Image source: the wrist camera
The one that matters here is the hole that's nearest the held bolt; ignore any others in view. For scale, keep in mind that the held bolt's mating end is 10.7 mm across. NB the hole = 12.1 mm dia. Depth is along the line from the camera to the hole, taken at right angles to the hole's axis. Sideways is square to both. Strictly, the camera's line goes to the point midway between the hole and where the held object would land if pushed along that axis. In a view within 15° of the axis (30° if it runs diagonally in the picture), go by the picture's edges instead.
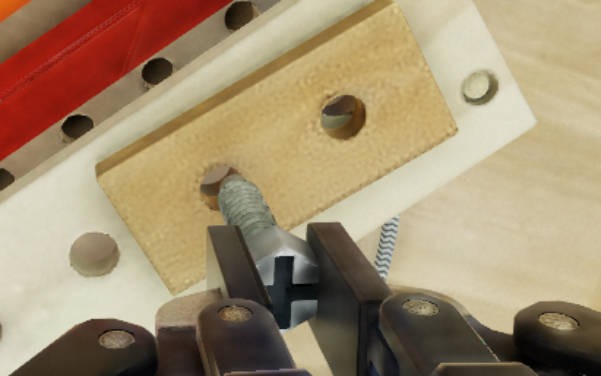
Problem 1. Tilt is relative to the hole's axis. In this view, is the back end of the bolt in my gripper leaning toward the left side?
Yes
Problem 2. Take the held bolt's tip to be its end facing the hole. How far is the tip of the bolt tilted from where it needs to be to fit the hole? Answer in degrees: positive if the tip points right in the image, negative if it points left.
+2°
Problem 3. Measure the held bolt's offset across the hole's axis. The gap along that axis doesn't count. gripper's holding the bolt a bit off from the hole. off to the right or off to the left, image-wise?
to the right
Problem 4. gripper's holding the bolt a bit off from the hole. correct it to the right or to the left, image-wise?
to the left
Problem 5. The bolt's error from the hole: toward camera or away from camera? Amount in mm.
Toward camera, 2 mm.
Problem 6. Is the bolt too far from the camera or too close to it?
Too close to the camera, by 2 mm.
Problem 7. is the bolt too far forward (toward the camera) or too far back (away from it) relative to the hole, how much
too far forward, 2 mm
